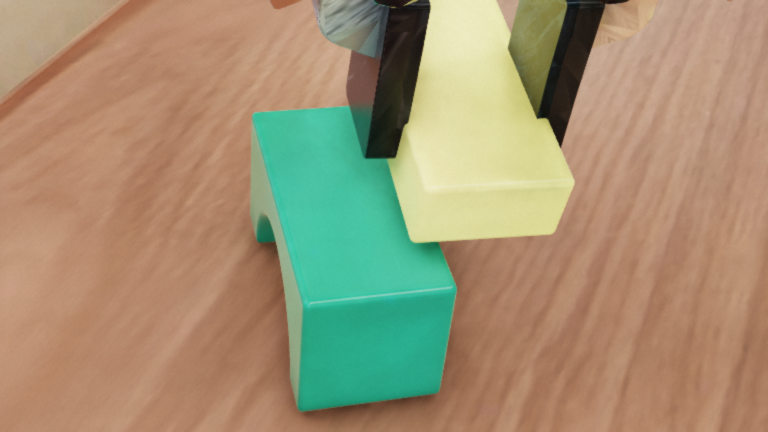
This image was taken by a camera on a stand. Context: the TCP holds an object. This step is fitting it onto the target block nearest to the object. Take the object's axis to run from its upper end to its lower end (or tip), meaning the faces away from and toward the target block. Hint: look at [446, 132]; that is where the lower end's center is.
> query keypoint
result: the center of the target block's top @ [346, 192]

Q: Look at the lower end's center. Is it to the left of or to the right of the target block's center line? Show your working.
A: Lower end at [446, 132], target block at [346, 192]
Gap along the axis ≈ 5.4 mm
Pushed straight on, it lands at [443, 153]
Its miss has a component of 92.1 px to the right
Scale that way ≈ 4.93 px/mm
Offset = 92.1 / 4.93 = 18.7 mm
So: right

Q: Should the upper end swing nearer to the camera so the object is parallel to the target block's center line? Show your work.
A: Lower end at [446, 132]
10 mm back along its center line: [455, 95]
If it were straight, that would be at [452, 92]
The difference has a component of 2.8 px nearer to the camera
At about 2.81 px/mm, that's 2.8 / 2.81 = 1.0 mm
Its upper end leans asin(1.0 / 10) = 6° that way, so its lower end points further from the camera
So: no

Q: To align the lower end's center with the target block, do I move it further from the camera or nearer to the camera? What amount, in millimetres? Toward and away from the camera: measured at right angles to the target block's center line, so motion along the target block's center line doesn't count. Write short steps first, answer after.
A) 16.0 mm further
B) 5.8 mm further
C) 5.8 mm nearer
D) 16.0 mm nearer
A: Lower end at [446, 132], target block at [346, 192]
Gap along the axis ≈ 5.4 mm
Pushed straight on, it lands at [443, 153]
Its miss has a component of 48.5 px further from the camera
Scale that way ≈ 3.03 px/mm
Offset = 48.5 / 3.03 = 16.0 mm
So: D

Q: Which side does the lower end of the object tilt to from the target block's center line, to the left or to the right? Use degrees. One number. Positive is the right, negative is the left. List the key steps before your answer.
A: Lower end at [446, 132]
10 mm back along its center line: [455, 95]
If it were straight, that would be at [452, 92]
The difference has a component of 3.0 px to the right
At about 5.02 px/mm, that's 3.0 / 5.02 = 0.6 mm
Its upper end leans asin(0.6 / 10) = 3° that way, so its lower end points to the left
So: -3

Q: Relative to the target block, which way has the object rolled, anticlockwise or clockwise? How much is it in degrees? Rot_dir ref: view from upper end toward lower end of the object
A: 1 deg clockwise

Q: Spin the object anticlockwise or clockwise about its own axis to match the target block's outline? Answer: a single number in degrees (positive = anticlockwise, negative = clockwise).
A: 1

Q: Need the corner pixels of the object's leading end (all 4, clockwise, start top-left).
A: [351, 41], [476, 39], [555, 236], [410, 246]

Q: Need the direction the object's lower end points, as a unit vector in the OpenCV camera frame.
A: [-0.13, 0.69, 0.72]

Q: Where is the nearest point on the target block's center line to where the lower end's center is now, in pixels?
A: [348, 170]
